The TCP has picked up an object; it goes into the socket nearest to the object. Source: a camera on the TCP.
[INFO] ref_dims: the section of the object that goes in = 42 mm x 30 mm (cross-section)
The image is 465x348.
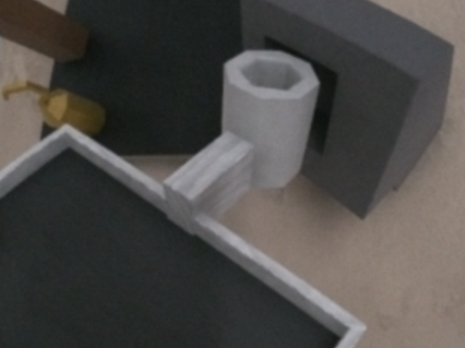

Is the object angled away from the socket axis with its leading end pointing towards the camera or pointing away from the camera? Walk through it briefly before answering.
If it were straight, the object would be seen about 54° from end-on
It's seen about 43° from end-on
Its tail end leans 54 - 43 = 11° towards the camera, so its leading end points away from the camera
Answer: Away

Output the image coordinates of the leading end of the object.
(287, 102)

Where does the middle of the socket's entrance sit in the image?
(296, 97)

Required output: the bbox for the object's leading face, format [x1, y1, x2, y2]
[266, 49, 313, 151]

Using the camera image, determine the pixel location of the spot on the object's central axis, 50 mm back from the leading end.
(202, 171)

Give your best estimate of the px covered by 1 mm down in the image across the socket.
2.5

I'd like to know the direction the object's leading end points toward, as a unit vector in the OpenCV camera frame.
[0.65, -0.64, 0.40]

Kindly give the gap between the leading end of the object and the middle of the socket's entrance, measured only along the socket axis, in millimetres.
5.2 mm

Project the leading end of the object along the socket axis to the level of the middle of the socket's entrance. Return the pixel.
(296, 96)

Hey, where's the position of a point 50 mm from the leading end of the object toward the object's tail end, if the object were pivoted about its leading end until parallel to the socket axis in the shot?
(192, 178)
